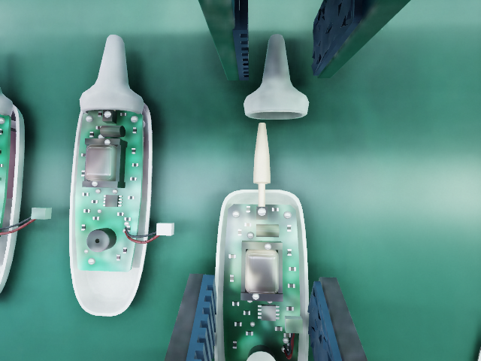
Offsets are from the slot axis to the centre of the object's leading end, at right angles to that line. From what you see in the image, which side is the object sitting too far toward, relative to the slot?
The left

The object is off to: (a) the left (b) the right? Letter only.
a

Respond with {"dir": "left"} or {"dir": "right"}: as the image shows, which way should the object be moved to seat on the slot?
{"dir": "right"}

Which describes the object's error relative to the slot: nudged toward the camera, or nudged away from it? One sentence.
It's nudged toward the camera.

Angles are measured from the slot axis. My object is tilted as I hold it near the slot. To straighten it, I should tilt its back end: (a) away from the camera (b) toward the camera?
a

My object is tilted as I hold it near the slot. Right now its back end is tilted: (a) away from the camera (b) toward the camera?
b
